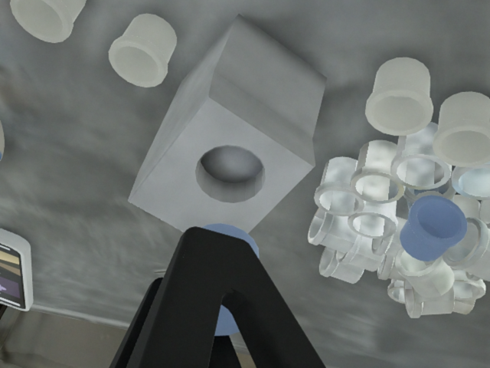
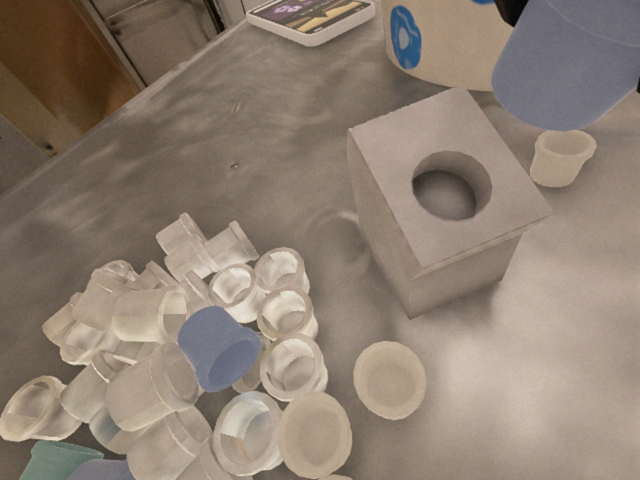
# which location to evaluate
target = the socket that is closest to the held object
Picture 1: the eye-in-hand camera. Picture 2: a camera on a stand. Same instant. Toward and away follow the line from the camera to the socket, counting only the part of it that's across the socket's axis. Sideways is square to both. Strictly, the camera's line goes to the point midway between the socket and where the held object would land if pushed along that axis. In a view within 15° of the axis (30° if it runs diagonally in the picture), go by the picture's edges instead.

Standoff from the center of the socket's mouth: 35.4 mm
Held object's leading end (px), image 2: (545, 90)
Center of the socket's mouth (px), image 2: (451, 184)
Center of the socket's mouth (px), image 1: (230, 175)
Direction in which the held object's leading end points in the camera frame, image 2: [0.01, 0.38, 0.92]
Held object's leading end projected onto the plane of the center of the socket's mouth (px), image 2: (462, 193)
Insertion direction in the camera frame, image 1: [0.04, -0.59, 0.81]
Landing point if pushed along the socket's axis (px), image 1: (233, 165)

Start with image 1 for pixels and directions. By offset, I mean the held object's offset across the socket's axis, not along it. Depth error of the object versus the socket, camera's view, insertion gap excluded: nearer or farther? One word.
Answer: nearer

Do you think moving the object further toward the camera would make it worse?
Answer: Yes
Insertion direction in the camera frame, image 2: [0.08, 0.30, 0.95]
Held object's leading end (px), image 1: (224, 249)
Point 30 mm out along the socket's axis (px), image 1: (222, 245)

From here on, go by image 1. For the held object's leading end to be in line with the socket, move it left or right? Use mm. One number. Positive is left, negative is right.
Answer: 0.6
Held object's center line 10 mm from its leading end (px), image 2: (599, 22)
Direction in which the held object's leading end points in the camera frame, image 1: [0.15, -0.57, 0.81]

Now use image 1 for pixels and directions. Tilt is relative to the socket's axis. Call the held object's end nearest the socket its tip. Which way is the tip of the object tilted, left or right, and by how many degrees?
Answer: Right, 6.4 degrees

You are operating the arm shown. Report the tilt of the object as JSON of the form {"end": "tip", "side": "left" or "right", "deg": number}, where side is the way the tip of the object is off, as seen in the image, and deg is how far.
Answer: {"end": "tip", "side": "right", "deg": 6.4}

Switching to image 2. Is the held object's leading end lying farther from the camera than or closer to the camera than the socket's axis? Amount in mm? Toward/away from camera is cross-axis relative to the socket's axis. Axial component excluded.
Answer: 0.6 mm closer
